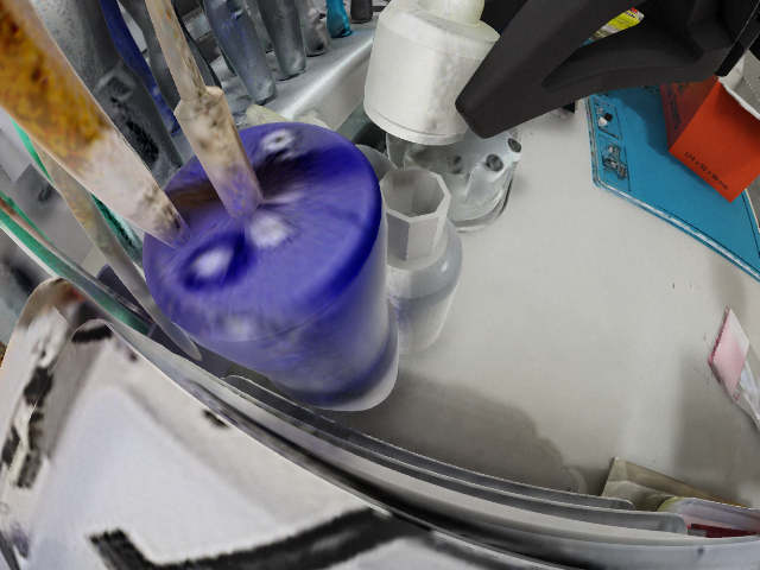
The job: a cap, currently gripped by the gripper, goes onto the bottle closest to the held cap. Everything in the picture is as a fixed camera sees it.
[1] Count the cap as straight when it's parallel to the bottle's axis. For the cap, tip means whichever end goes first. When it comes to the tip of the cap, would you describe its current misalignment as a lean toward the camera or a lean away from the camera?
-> Toward

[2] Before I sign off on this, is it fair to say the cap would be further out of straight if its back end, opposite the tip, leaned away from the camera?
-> Yes

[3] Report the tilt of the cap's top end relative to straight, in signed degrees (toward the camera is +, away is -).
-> -4.6°

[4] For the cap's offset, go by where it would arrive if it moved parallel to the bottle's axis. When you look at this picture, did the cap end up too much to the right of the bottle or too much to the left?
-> left

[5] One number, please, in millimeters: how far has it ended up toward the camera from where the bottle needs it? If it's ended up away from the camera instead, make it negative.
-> -6 mm

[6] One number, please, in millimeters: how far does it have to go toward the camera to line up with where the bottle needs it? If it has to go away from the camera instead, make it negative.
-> +6 mm

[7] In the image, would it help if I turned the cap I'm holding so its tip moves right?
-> Yes

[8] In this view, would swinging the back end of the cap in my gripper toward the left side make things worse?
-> No

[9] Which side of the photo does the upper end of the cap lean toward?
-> The right.
